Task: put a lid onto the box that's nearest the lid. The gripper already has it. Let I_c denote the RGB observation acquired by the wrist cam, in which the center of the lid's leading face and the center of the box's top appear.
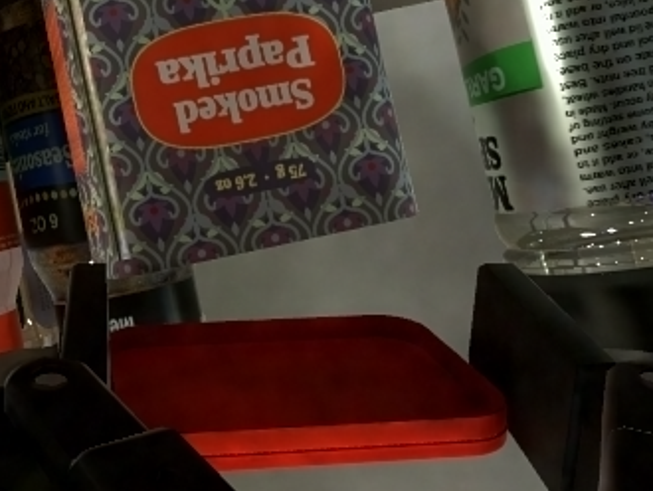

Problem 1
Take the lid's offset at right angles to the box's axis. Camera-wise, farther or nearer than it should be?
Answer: Nearer
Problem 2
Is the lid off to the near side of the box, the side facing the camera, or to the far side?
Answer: near
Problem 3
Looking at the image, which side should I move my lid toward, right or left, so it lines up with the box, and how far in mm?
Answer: Left, 3.0 mm
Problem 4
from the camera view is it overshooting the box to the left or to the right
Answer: to the right
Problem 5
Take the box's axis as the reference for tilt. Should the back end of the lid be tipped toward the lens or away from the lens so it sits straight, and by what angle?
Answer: Toward the lens, 13°
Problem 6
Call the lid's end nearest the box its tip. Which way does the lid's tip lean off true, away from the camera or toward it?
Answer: Toward
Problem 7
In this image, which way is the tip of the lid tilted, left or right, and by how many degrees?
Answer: Right, 12 degrees
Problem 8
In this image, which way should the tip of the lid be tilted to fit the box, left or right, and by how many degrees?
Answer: Left, 12 degrees
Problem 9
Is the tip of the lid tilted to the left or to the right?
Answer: The tip is tilted to the right.
